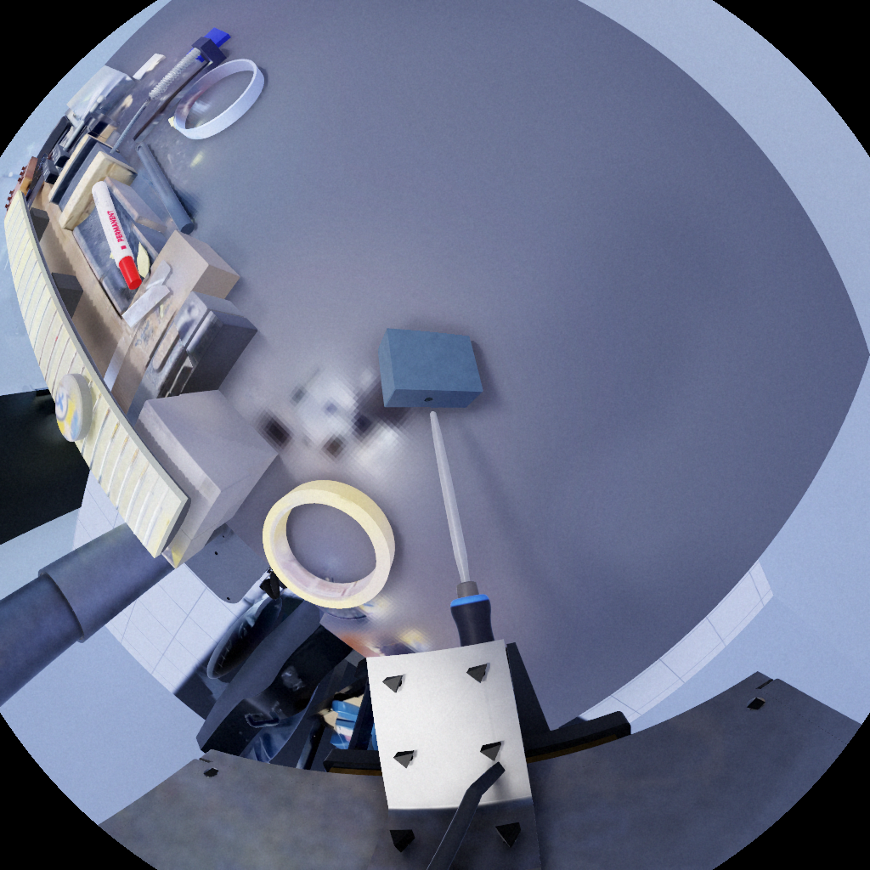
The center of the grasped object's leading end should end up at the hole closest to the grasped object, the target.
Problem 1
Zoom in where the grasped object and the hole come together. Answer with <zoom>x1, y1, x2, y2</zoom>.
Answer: <zoom>380, 370, 480, 470</zoom>
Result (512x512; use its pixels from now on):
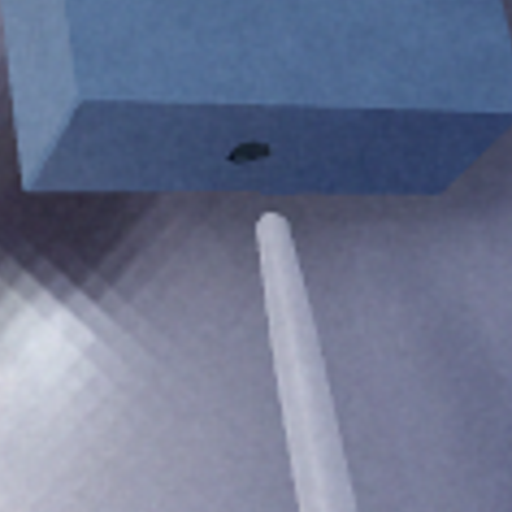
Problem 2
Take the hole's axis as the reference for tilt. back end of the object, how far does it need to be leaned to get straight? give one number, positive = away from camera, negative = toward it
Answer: +10.2°
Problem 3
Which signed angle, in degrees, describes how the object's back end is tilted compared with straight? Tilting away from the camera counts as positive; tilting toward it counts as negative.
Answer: -10.2°
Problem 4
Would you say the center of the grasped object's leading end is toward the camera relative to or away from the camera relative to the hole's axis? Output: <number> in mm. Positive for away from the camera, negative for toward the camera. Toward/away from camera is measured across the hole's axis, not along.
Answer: -0.6
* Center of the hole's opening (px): (253, 152)
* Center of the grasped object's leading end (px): (269, 221)
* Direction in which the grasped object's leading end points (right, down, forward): [-0.17, -0.86, 0.48]
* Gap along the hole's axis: 8.8 mm
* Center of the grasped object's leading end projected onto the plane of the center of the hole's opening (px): (256, 149)
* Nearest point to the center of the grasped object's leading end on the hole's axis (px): (265, 224)
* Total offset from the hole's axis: 0.8 mm
